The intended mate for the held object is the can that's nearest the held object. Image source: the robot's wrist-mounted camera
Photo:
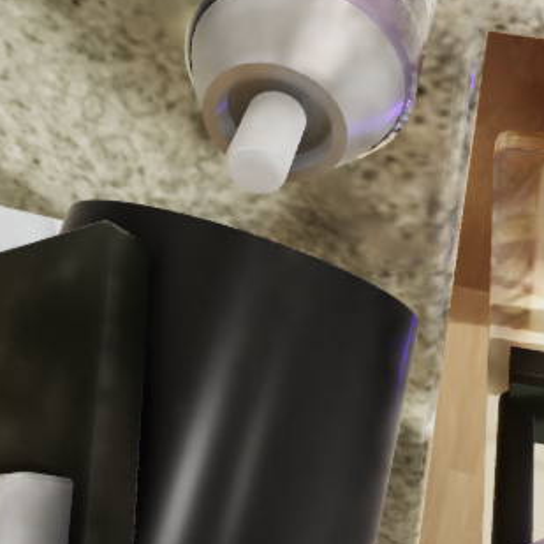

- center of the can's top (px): [253, 171]
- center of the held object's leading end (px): [239, 269]
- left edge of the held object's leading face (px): [70, 210]
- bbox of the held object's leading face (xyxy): [71, 197, 420, 332]
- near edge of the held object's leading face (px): [267, 237]
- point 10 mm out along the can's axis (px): [236, 210]
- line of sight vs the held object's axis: 80°
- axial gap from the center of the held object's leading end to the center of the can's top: 34 mm
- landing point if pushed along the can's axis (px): [298, 120]
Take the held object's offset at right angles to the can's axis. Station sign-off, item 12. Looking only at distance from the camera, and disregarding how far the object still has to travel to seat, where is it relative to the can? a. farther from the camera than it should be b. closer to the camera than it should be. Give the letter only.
b
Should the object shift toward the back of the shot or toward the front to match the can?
Toward the back
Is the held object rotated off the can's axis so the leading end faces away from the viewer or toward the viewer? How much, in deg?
toward, 29°
